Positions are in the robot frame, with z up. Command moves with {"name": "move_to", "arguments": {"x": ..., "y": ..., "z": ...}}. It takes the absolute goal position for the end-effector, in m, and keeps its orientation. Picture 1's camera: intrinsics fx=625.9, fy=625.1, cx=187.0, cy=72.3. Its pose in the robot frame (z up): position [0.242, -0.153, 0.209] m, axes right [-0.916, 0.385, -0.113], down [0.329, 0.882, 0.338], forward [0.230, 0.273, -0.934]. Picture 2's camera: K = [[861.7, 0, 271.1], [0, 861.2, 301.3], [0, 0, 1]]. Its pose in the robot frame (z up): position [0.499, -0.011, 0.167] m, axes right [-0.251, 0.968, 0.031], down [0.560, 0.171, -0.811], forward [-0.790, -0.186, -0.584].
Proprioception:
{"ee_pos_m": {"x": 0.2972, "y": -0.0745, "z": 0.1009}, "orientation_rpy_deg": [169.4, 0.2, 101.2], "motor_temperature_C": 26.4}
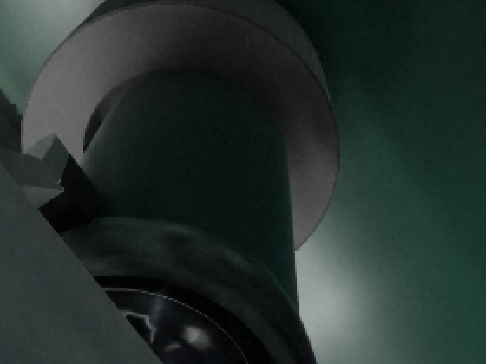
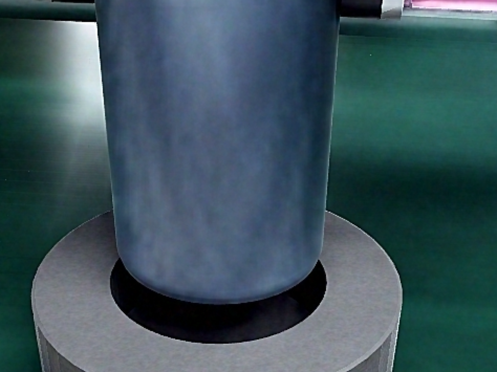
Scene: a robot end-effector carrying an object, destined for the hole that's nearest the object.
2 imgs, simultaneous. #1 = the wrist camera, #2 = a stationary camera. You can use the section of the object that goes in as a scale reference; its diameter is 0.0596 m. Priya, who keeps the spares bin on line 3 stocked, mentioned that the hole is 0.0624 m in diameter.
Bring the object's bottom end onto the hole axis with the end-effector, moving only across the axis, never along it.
{"name": "move_to", "arguments": {"x": 0.3045, "y": -0.0727, "z": 0.1009}}

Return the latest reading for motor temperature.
26.4 C
